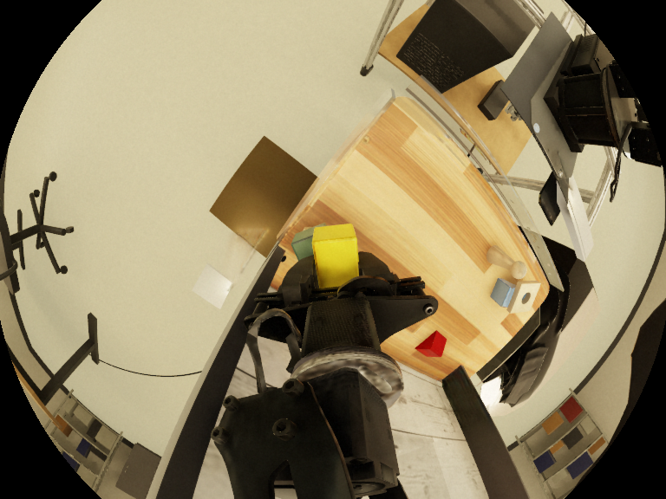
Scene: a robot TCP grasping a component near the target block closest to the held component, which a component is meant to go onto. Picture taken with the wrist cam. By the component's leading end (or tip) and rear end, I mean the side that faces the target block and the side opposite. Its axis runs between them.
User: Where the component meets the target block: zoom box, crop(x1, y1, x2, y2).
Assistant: crop(250, 190, 390, 330)
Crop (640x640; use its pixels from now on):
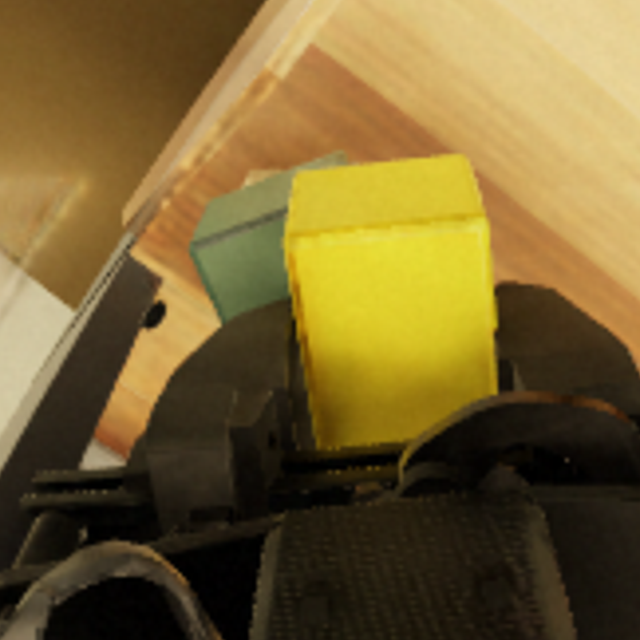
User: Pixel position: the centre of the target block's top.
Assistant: (295, 295)
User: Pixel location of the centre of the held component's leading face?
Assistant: (401, 330)
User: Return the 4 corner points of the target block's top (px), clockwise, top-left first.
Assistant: (183, 245), (345, 186), (405, 343), (249, 395)
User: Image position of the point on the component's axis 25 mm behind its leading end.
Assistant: (406, 405)
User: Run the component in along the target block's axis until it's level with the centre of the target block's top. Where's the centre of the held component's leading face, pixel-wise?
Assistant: (400, 323)
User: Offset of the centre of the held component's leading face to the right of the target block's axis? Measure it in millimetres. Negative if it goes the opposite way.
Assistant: 17.8
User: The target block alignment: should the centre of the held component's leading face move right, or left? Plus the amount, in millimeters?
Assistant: left, 17.8 mm
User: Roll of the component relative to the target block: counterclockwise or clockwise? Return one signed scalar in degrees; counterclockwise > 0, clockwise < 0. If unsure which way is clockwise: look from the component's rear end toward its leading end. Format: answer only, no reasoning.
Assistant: -13
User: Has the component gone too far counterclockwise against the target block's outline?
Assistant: No
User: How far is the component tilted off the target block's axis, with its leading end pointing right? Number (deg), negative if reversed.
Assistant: 1
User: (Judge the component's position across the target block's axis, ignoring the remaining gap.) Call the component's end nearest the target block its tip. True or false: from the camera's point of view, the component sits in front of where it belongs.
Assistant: False
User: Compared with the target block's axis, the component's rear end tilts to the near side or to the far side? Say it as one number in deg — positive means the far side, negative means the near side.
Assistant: 4
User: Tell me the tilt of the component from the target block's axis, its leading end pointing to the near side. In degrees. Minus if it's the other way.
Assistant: 4
